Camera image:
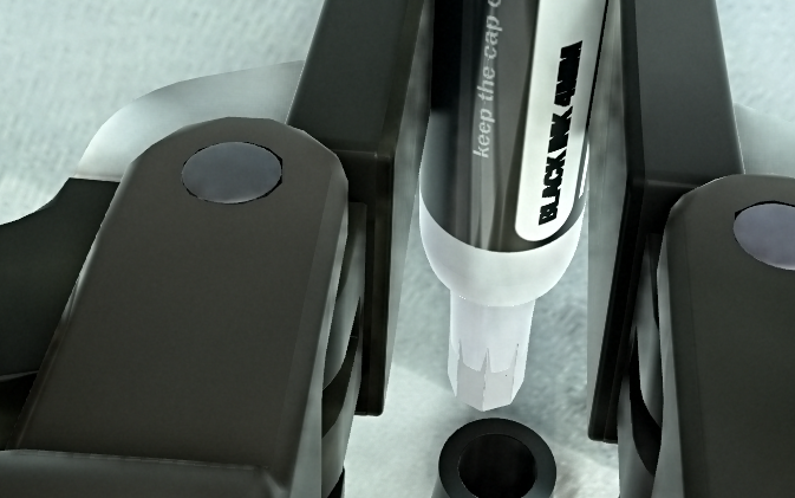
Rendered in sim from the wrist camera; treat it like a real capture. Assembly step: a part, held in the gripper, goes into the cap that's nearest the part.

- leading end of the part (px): (485, 376)
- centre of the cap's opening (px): (497, 467)
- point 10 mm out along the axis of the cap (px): (503, 419)
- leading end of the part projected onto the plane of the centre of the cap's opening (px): (475, 471)
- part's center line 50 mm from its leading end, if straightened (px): (520, 47)
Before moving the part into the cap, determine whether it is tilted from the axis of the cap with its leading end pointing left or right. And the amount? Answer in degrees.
0°
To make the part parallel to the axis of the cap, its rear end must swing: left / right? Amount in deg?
0°
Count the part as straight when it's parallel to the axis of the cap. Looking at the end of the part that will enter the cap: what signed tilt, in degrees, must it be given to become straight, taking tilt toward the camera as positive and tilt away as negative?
9°
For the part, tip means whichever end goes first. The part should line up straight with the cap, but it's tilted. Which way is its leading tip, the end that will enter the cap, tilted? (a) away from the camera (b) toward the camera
a
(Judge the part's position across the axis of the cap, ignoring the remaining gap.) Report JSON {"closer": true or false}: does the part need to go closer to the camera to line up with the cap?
{"closer": false}
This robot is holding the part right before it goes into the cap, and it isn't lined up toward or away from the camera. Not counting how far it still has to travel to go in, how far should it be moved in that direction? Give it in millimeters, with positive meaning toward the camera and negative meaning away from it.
-1.1 mm
